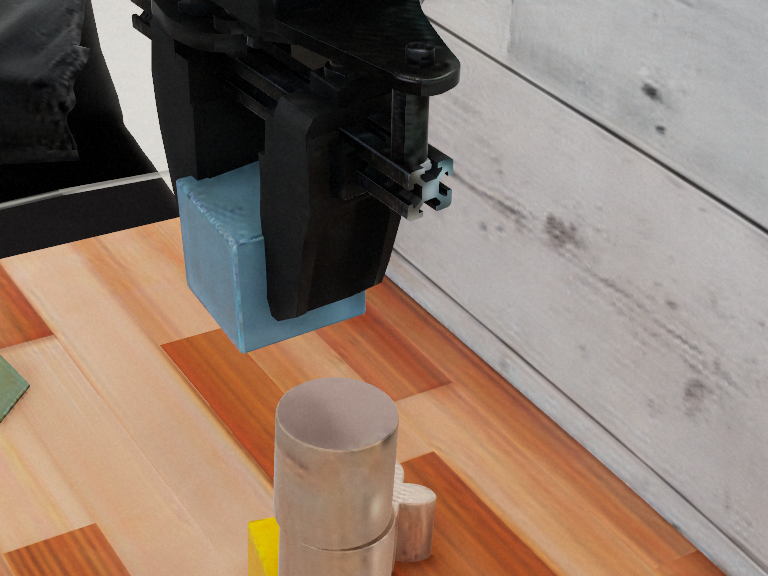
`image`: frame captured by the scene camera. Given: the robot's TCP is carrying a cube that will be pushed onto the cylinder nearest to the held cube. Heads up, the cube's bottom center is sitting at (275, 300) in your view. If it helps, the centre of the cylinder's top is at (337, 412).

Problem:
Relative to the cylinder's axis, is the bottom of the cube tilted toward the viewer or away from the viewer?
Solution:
away

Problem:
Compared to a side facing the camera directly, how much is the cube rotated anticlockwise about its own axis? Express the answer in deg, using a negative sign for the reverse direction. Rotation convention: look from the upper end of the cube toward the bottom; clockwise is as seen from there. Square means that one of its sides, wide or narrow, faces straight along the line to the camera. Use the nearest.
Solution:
24.0

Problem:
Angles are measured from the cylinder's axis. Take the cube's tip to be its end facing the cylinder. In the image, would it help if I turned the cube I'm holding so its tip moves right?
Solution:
No

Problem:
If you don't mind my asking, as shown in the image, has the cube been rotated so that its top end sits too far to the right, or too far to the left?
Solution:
Its top end sits 3.5° too far to the left.

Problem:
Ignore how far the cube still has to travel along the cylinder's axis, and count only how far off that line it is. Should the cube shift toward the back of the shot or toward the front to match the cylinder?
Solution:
Toward the back

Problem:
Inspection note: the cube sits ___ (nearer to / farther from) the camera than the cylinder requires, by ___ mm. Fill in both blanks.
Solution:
Nearer to, 4.1 mm

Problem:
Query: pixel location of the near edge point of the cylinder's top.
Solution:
(337, 451)

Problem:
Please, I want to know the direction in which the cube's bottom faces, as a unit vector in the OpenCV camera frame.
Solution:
[0.00, 0.81, 0.58]

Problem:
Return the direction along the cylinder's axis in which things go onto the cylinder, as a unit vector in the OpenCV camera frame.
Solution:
[-0.06, 0.85, 0.53]

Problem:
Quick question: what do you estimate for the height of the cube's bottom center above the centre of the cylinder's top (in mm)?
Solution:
33.2 mm

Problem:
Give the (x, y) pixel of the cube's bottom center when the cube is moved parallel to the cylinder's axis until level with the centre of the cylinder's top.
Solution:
(272, 420)

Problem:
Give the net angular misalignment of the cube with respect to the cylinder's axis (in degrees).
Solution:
4.9°
